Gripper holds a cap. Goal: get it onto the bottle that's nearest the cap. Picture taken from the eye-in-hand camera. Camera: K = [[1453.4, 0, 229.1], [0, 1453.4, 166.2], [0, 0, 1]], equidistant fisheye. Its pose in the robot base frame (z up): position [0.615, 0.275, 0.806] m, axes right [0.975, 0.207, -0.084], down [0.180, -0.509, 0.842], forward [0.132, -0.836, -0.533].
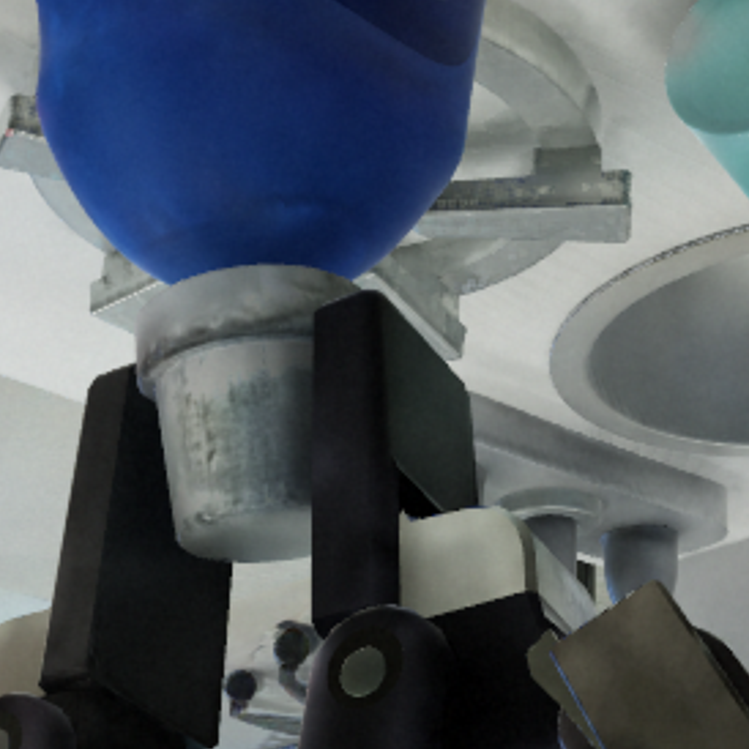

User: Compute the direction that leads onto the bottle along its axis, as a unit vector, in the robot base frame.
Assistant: [0.00, 0.00, -1.00]
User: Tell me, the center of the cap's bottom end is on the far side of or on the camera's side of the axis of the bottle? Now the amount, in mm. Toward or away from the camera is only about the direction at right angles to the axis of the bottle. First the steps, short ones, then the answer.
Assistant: Leading end at [253, 319], bottle at [216, 273]
Gap along the axis ≈ 7.0 mm
Pushed straight on, it lands at [258, 261]
Its miss has a component of 16.2 px towards the camera
Scale that way ≈ 4.31 px/mm
Offset = 16.2 / 4.31 = 3.8 mm
So: Camera's side, 3.8 mm
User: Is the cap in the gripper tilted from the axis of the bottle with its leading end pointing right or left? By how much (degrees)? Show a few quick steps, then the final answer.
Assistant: Leading end at [253, 319]
20 mm back along its center line: [268, 496]
If it were straight, that would be at [238, 495]
The difference has a component of 30.2 px right
At about 9.96 px/mm, that's 30.2 / 9.96 = 3.0 mm
Its rear end leans asin(3.0 / 20) = 9° that way, so its leading end points left
So: Left, 9 deg
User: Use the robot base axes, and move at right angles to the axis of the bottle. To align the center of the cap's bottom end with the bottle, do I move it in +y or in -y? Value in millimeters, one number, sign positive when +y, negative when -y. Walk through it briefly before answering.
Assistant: Move right ≈ -4.4 mm, along [0.99, 0.17, 0.00]
Move away from the camera ≈ 3.8 mm, along [0.17, -0.99, 0.00]
y: -4.4 × 0.17 + 3.8 × -0.99 = -4.5 mm
So: -4.5
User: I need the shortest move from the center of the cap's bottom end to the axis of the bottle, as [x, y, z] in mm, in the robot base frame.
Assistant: [-3.7, -4.4, 0.0]
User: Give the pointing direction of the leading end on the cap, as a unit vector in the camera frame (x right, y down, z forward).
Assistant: [-0.07, -0.85, 0.53]
